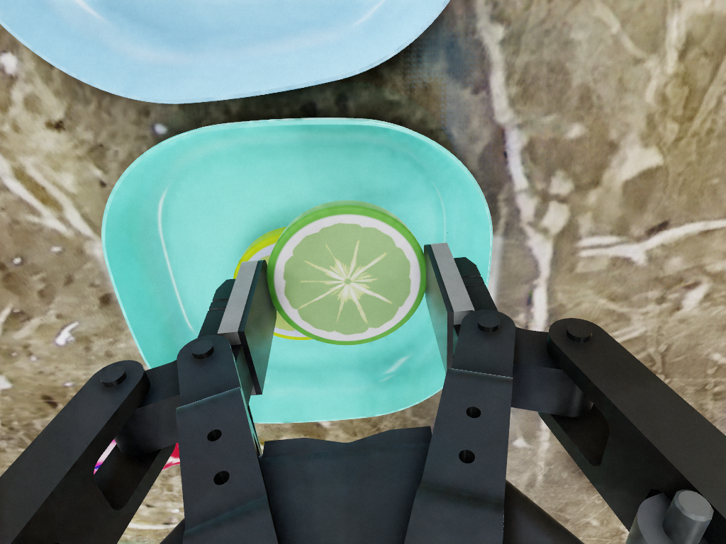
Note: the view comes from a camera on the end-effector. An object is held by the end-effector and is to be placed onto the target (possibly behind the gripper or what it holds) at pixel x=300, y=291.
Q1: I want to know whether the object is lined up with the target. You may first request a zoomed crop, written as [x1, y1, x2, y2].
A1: [180, 0, 620, 440]
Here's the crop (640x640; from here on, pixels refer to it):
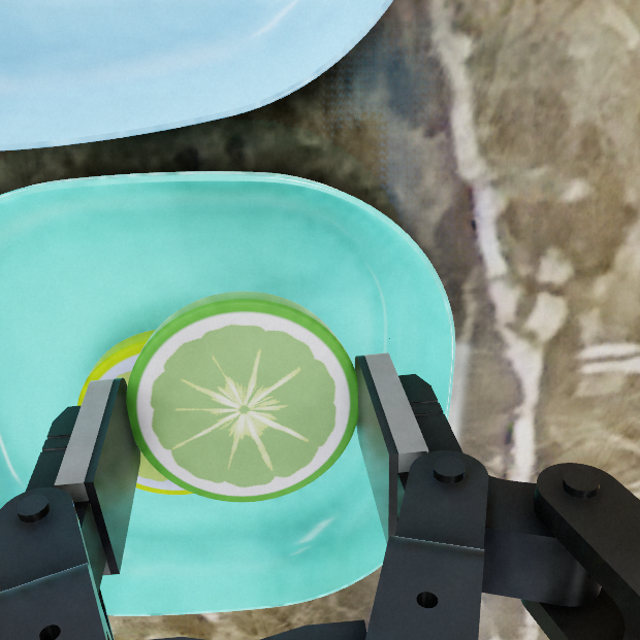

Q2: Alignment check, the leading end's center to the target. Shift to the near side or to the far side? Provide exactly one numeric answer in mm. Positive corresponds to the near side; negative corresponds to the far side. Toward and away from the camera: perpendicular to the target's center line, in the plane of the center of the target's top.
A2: -25.0

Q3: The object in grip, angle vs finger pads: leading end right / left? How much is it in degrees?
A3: 0.9° left

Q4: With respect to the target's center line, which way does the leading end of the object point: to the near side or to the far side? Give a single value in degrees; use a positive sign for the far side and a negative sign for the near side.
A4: 4.9

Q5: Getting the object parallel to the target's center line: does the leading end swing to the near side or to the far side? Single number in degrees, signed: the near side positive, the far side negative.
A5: 4.9
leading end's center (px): (243,391)
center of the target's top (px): (174,424)
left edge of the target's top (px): (75,423)
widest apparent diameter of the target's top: 194 px
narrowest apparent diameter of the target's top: 153 px
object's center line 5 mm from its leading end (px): (243,402)
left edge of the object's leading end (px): (133,389)
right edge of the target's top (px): (271,425)
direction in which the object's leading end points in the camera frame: [-0.05, -0.49, 0.87]
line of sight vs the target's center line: 36.7°
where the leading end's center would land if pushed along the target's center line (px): (240,345)
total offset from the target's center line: 30.0 mm
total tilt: 5.0°
